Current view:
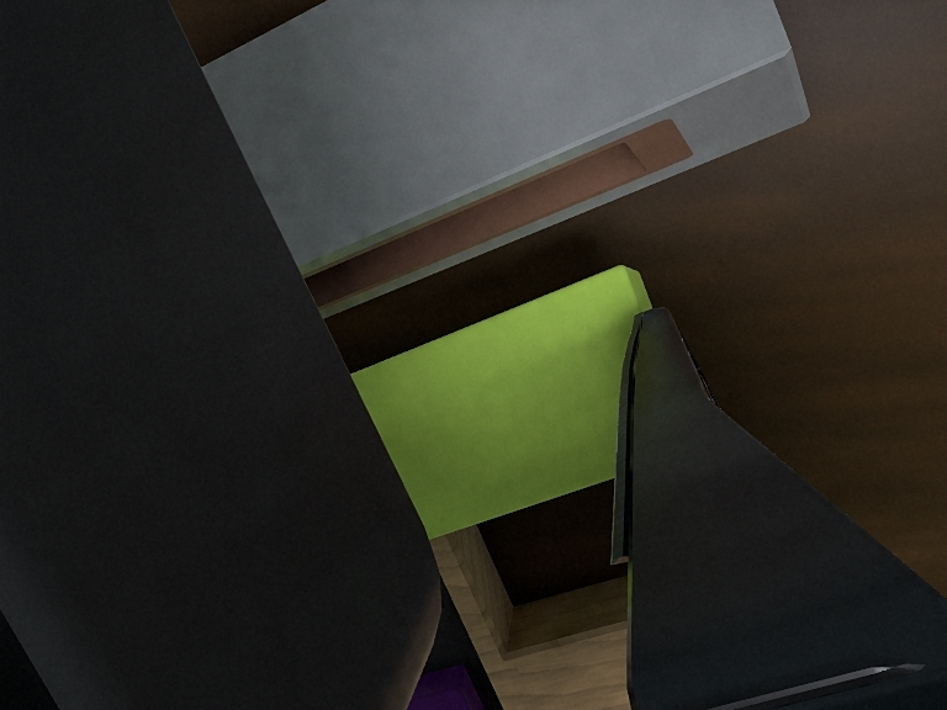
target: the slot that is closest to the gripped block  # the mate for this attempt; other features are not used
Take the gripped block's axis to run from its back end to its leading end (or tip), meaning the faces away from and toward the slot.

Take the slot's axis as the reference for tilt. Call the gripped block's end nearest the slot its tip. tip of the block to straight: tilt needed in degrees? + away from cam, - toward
+8°
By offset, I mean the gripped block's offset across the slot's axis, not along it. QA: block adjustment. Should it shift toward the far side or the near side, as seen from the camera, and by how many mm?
Near side, 13.1 mm
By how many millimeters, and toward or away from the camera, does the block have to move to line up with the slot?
13.1 mm toward the camera.
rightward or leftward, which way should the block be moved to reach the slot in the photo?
rightward
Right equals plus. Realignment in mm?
2.3 mm
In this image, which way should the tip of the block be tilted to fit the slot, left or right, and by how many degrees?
Right, 4 degrees
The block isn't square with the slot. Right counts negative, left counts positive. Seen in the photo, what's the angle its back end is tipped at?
-4°
